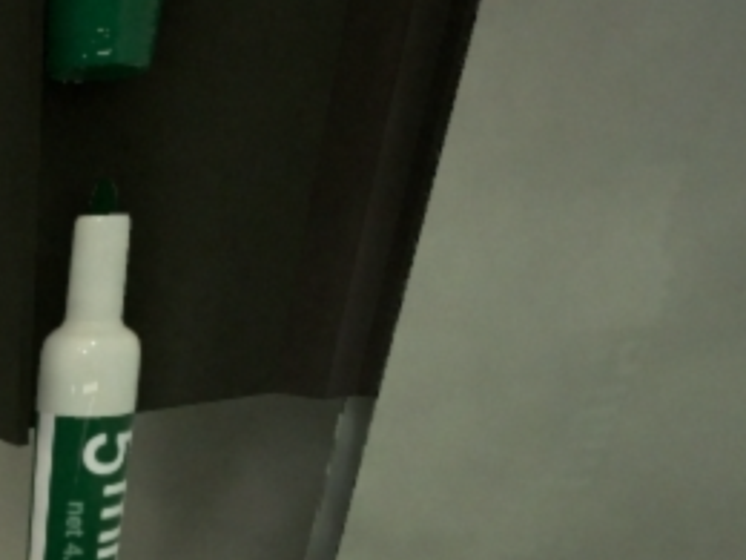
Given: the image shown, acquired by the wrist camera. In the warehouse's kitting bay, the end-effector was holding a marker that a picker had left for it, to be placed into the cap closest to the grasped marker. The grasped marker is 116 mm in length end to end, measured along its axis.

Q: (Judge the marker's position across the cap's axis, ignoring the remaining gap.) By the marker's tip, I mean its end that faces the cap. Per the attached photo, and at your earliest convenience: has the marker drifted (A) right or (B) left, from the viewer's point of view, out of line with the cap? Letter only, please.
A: A

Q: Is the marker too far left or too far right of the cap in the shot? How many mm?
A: Right, 2.9 mm

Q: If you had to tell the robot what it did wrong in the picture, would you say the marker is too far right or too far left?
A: I'd say it's too far right.
